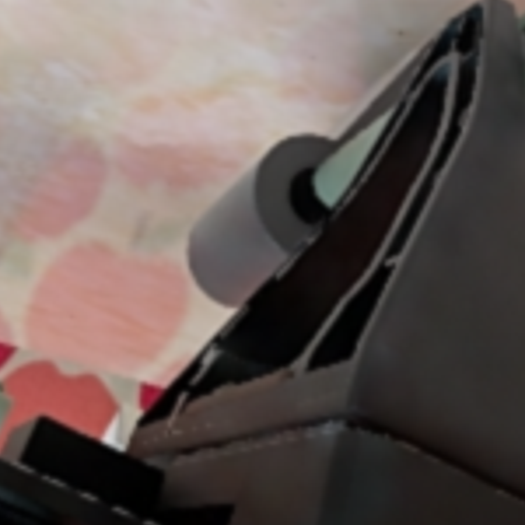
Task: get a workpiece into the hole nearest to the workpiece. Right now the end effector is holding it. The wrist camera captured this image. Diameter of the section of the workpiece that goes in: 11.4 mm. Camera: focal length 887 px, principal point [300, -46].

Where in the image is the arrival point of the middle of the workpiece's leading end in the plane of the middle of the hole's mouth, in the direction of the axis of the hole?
[329, 189]
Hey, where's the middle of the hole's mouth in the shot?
[316, 196]
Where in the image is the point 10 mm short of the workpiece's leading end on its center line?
[355, 171]
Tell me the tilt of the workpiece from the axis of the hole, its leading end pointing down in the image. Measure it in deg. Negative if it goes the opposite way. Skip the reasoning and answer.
+3
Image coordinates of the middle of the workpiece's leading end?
[332, 186]
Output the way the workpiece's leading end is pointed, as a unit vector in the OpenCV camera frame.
[-0.44, 0.50, 0.74]
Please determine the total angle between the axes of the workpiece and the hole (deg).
6°
